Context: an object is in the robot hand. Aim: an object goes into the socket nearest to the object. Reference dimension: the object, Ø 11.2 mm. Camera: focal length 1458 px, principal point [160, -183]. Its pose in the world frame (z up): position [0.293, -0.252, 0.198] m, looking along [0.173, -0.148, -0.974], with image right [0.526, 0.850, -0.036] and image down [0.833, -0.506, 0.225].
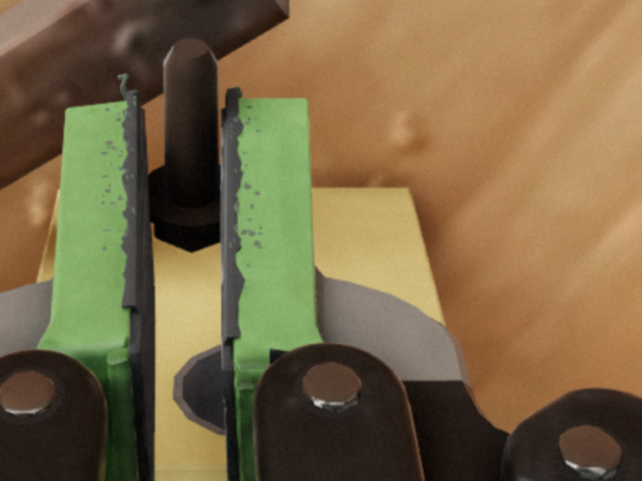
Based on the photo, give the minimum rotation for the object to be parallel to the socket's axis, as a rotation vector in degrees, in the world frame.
[-5, -9, 1]
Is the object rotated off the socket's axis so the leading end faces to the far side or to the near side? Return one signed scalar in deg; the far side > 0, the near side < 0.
+10.8
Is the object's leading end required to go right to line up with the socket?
yes
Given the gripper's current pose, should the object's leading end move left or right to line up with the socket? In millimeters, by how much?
6.5 mm right
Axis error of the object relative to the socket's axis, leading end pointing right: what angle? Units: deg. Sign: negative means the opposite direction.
-0.8
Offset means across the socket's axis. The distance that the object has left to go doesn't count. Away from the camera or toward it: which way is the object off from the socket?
toward
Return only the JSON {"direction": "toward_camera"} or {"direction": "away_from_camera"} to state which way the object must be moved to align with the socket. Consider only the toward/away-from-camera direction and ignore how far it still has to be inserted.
{"direction": "away_from_camera"}
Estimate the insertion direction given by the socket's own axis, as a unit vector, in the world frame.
[0.86, -0.50, 0.00]
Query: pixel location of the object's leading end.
[192, 226]
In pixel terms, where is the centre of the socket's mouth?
[254, 387]
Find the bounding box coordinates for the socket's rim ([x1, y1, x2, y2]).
[182, 345, 326, 434]
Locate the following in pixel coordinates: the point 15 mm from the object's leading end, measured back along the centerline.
[191, 109]
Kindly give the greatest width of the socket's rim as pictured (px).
144
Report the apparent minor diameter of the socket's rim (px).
87
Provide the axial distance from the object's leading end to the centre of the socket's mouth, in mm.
23.6
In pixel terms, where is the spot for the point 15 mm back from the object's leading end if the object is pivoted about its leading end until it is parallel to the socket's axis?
[189, 96]
